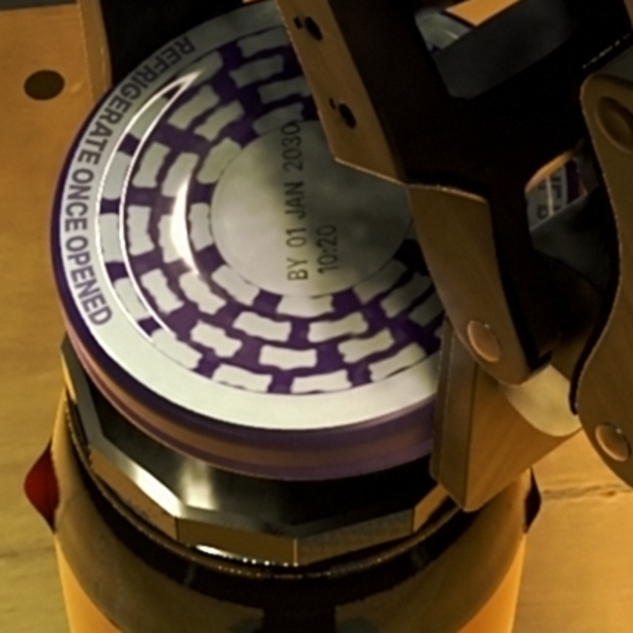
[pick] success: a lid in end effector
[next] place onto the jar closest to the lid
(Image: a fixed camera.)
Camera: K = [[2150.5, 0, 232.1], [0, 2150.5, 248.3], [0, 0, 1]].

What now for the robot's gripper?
Tilt the lid's back end 8° to the right and 6° further from the camera, pivoting on its leading end. Move the lid 4.1 mm to the left and 0.6 mm further from the camera. Then push it straight on.
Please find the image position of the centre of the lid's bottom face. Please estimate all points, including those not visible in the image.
[318, 237]
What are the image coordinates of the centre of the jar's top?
[286, 338]
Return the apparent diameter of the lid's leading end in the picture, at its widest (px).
534 px
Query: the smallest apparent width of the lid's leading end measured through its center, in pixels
454 px
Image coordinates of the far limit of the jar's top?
[288, 162]
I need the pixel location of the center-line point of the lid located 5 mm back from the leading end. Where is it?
[313, 216]
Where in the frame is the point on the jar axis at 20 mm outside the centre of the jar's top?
[285, 251]
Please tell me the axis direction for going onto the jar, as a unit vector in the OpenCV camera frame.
[0.02, 0.59, 0.81]
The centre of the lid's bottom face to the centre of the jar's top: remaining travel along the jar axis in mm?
23.9 mm
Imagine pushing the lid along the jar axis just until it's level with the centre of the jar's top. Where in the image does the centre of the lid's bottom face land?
[316, 342]
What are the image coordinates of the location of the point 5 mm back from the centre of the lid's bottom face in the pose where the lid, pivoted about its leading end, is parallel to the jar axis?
[319, 213]
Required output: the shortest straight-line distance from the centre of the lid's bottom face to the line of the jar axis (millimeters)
4.2 mm
